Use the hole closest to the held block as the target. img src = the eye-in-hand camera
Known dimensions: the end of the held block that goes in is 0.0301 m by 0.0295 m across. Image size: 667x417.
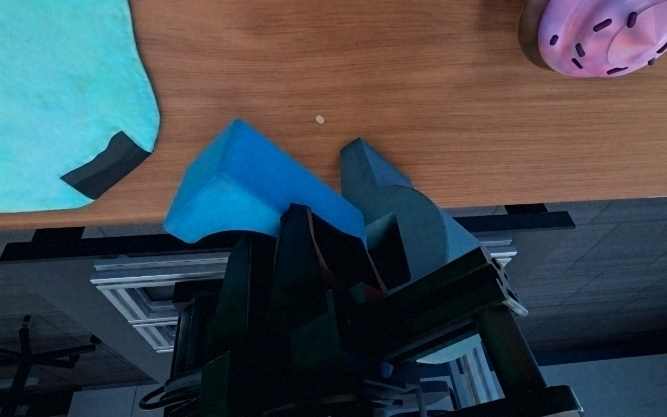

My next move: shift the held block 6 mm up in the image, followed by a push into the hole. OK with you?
No. Swing the held block's back end 8° down in the image and 9° toward the camera, pivoting on its leading end. Turn it 5° clockwise, as seen from its back end. Then make that move, and push it straight in.

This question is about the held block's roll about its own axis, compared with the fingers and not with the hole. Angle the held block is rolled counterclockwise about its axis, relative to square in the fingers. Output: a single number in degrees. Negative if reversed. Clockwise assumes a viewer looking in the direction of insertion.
0

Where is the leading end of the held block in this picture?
(338, 260)

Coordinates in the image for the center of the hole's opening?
(370, 259)

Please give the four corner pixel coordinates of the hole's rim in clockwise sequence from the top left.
(337, 241), (394, 210), (411, 280), (346, 308)

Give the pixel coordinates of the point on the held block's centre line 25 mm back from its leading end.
(288, 225)

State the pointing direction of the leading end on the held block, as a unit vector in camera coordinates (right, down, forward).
[0.67, 0.54, 0.51]

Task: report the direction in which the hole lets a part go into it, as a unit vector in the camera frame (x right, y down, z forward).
[0.65, 0.39, 0.65]

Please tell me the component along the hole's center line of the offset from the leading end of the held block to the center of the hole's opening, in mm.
16

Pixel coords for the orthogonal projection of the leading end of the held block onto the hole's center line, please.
(345, 245)

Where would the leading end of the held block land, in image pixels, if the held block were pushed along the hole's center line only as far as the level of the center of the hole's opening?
(363, 272)
